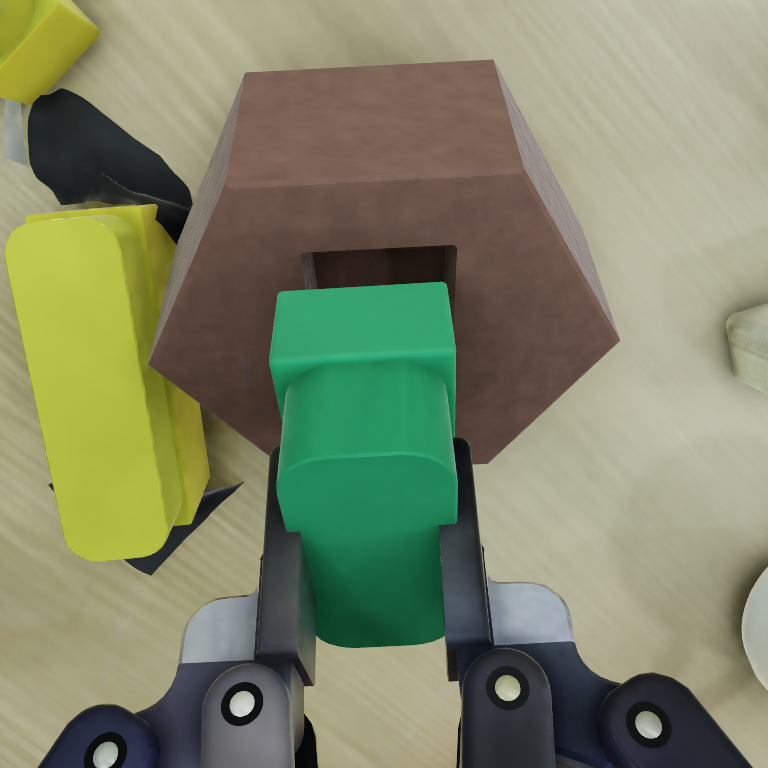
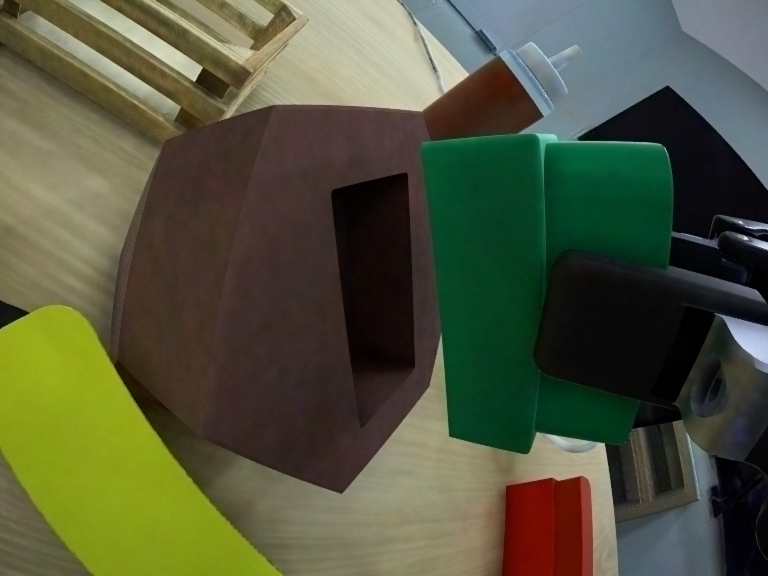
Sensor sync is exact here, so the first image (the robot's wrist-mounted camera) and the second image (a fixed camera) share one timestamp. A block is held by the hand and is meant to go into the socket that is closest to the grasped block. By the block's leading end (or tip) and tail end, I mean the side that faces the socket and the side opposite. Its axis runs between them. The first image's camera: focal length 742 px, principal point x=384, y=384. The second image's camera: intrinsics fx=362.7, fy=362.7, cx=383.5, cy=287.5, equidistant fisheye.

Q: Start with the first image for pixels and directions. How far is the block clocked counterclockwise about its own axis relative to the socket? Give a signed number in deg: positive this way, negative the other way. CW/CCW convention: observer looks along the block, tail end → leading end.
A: 1

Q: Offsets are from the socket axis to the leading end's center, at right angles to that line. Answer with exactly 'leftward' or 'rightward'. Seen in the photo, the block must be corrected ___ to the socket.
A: rightward

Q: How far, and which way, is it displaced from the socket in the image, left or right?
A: 2.9 mm left

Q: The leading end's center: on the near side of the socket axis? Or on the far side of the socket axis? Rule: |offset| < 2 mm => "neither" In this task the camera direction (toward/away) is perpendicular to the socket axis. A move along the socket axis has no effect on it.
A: Near side

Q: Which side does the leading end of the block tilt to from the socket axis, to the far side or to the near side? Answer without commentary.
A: Far side

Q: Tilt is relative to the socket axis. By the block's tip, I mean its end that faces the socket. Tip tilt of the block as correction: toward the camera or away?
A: As correction, the tip should be tilted 5° toward the camera.
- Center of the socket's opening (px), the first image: x=383, y=354
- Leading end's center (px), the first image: x=373, y=406
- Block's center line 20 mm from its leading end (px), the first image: x=374, y=481
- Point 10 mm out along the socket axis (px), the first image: x=385, y=385
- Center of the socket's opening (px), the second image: x=383, y=303
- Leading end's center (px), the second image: x=468, y=286
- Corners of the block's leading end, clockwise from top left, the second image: x=419, y=142, x=477, y=138, x=491, y=365, x=449, y=438
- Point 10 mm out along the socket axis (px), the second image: x=417, y=309
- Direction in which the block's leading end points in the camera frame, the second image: [-0.84, -0.08, 0.54]
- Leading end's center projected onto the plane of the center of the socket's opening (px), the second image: x=375, y=271
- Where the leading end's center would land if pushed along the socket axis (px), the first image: x=370, y=326

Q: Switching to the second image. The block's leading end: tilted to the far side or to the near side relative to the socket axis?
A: Far side

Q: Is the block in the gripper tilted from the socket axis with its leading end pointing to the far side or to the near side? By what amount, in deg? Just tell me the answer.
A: 3° to the far side

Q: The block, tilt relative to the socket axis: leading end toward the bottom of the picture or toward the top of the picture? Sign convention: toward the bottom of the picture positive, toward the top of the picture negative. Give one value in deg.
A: 4

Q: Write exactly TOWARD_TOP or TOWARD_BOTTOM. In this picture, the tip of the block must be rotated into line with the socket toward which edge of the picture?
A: TOWARD_TOP
